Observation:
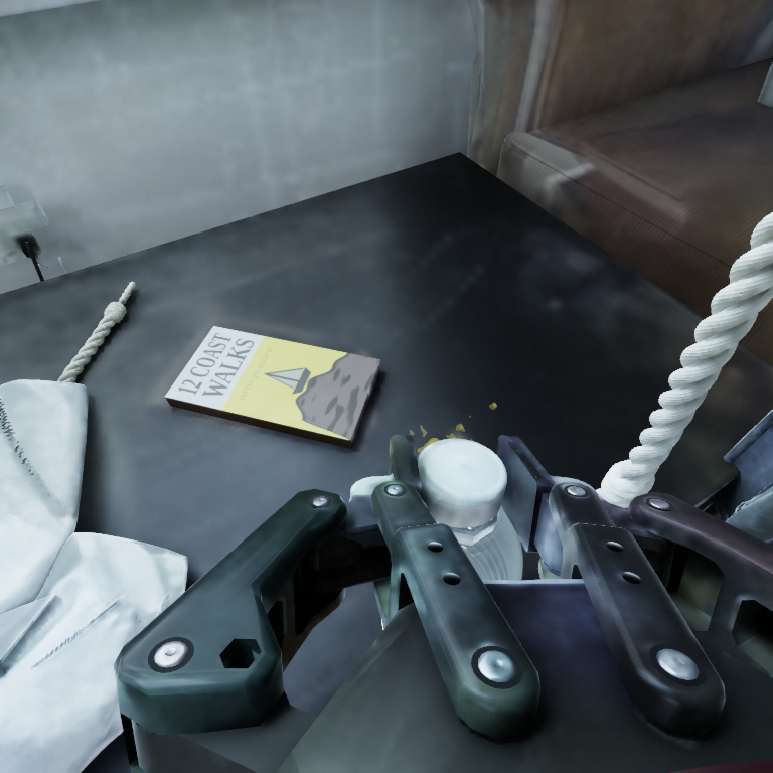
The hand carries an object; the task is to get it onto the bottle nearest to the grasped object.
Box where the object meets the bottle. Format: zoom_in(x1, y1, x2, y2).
zoom_in(370, 400, 540, 570)
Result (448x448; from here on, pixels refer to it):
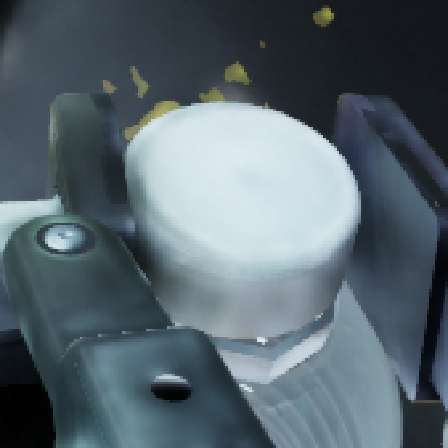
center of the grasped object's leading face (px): [228, 244]
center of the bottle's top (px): [247, 268]
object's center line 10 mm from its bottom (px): [237, 189]
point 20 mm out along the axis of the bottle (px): [267, 194]
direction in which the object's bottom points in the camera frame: [-0.03, 0.81, 0.59]
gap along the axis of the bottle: 4.2 mm
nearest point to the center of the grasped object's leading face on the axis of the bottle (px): [251, 254]
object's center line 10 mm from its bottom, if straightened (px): [236, 207]
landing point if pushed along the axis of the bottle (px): [224, 258]
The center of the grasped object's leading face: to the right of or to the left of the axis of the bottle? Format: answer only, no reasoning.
left
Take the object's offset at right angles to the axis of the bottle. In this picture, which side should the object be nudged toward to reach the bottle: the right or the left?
It should be nudged toward the right.
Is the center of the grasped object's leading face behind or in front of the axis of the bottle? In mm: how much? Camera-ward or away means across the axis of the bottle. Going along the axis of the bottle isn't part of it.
0.4 mm behind
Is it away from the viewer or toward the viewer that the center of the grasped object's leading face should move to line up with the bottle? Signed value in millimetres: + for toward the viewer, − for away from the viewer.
0.4
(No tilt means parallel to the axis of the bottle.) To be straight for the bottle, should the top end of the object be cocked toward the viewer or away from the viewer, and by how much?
Toward the viewer, 15°
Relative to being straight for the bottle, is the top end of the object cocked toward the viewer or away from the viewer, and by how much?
Away from the viewer, 15°
